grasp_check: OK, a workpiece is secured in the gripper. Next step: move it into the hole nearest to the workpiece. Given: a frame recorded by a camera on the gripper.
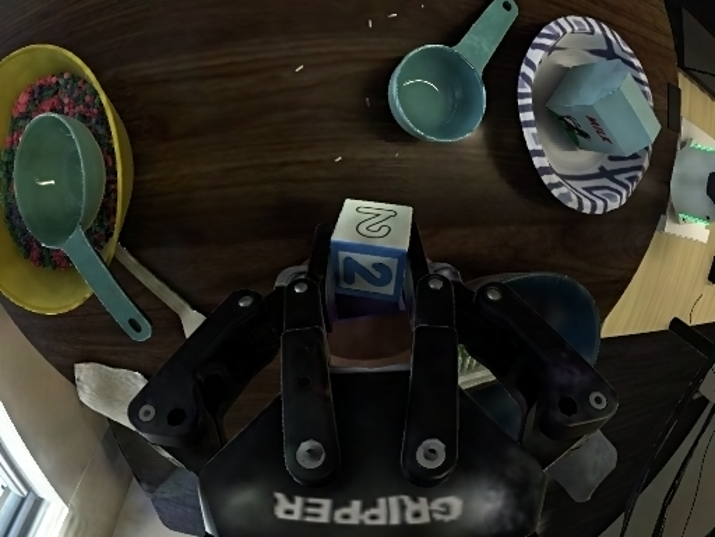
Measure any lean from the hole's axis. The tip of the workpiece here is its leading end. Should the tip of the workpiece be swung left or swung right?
It should be swung right.
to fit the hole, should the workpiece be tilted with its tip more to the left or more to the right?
right
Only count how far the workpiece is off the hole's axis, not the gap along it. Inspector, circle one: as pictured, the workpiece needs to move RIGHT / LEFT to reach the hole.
Left
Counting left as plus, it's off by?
-3 mm
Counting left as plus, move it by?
3 mm
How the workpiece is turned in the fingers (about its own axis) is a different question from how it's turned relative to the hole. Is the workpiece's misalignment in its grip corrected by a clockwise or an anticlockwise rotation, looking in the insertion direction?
Anticlockwise
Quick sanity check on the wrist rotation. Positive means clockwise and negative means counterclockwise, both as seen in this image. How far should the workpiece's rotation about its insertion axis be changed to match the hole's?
-19°
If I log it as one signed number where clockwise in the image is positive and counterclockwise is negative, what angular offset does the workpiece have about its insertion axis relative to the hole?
19°
